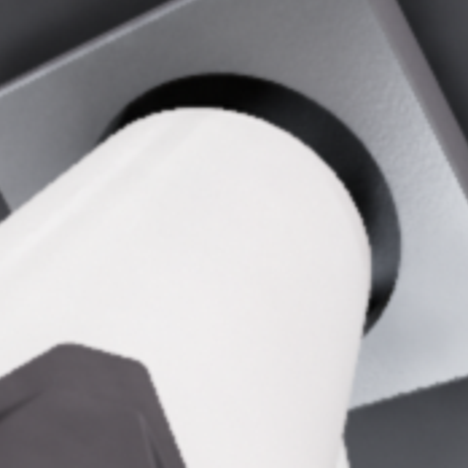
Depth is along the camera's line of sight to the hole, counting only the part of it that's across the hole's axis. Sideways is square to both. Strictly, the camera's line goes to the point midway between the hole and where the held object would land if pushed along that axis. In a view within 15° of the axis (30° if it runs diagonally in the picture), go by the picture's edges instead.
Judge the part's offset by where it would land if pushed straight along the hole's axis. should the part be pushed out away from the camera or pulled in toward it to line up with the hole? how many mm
pulled in toward the camera, 3 mm
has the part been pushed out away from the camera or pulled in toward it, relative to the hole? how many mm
pushed out away from the camera, 3 mm
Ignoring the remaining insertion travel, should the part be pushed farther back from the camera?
No.
